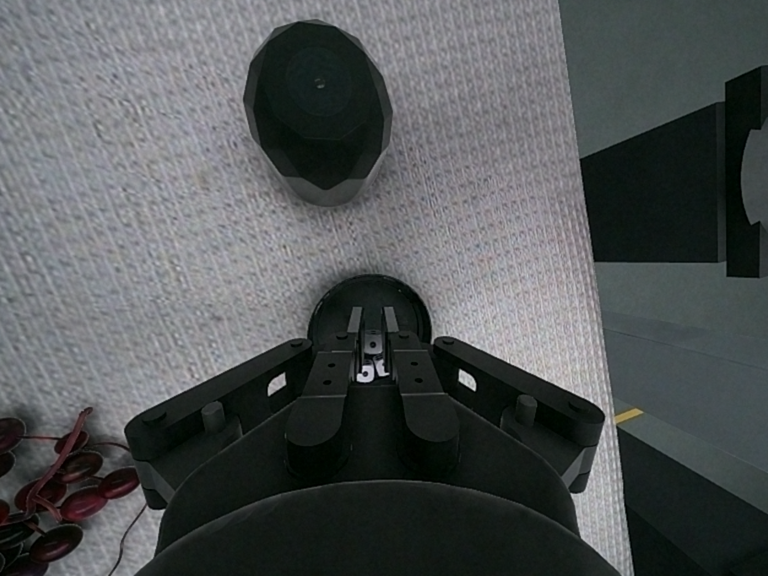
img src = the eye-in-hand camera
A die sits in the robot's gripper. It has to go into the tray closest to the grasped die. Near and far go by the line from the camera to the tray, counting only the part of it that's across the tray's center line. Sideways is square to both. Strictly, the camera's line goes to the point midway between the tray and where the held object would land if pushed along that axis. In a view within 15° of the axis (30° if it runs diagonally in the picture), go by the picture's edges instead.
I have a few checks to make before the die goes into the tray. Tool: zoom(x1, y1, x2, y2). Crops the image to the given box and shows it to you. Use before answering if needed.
zoom(210, 200, 470, 460)
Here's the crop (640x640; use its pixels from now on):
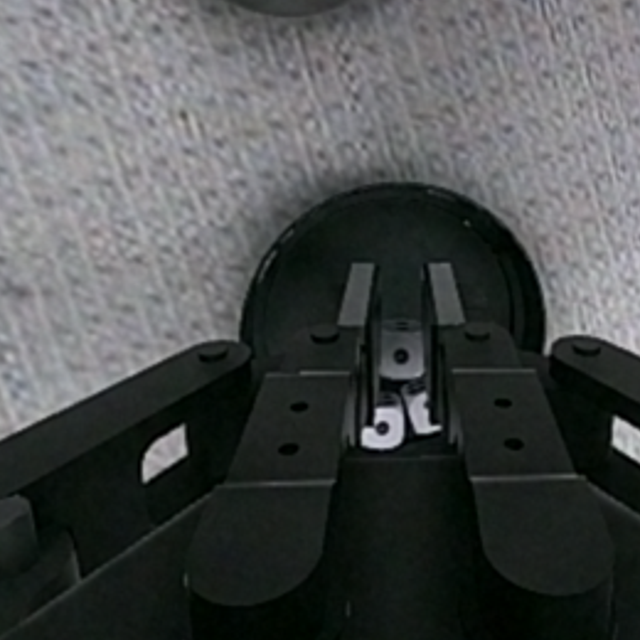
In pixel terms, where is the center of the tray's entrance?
(399, 337)
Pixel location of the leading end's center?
(401, 340)
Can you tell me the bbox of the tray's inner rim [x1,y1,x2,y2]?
[243, 186, 543, 481]
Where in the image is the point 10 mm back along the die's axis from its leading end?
(401, 354)
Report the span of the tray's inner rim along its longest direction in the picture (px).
305 px
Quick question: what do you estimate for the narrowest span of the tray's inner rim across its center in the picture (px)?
288 px
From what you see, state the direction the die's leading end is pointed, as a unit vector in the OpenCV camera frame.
[-0.03, -0.15, 0.99]
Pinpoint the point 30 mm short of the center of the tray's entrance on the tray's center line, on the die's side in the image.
(419, 375)
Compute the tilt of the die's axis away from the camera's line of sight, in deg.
19°
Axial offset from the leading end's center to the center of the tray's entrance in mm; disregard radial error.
1.4 mm
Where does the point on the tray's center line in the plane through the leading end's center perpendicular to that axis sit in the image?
(400, 338)
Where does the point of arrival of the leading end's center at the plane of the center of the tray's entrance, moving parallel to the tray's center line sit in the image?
(400, 338)
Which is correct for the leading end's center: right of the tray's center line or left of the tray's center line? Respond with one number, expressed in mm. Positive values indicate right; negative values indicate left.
0.0
